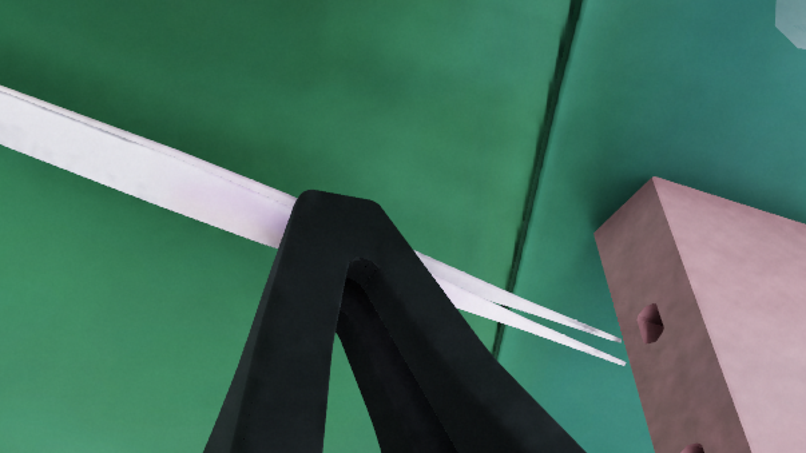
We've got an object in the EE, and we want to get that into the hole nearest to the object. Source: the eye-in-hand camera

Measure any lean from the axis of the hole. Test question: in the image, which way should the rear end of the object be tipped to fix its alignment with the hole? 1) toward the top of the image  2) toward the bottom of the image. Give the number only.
2
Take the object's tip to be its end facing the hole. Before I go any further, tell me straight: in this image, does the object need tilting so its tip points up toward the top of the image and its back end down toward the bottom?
Yes
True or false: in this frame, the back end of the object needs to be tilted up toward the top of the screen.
False
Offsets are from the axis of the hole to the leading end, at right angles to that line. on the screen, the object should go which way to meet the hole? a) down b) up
b
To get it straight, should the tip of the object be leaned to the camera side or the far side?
Lean it 3.9° to the far side.
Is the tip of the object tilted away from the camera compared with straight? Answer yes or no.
no
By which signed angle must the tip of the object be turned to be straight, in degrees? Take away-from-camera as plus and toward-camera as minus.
+3.9°
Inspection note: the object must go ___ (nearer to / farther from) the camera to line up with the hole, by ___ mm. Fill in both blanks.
Farther from, 1.7 mm
